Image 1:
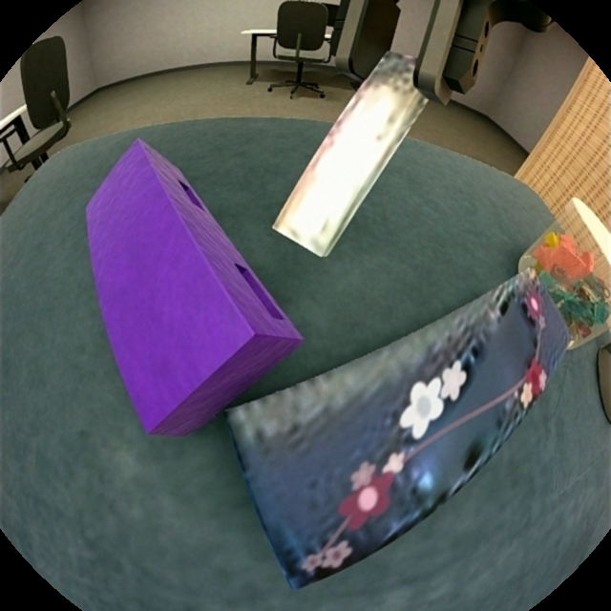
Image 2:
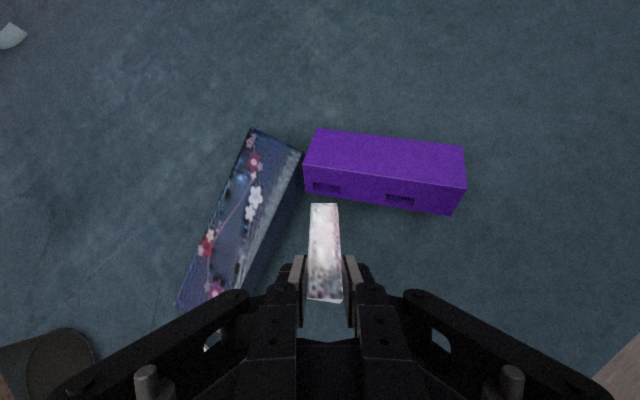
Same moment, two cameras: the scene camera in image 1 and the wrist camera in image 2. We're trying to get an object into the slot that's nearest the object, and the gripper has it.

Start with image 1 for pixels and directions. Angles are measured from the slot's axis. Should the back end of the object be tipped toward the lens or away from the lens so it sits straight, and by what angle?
Away from the lens, 5°

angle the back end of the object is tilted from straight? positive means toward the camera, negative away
+5°

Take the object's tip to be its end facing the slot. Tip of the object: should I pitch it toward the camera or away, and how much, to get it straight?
Toward, 5°

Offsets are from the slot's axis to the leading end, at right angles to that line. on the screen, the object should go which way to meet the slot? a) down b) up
a

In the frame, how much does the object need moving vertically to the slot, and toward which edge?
2.1 mm, toward the bottom edge

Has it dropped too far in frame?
No

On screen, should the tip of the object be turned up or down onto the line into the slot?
up
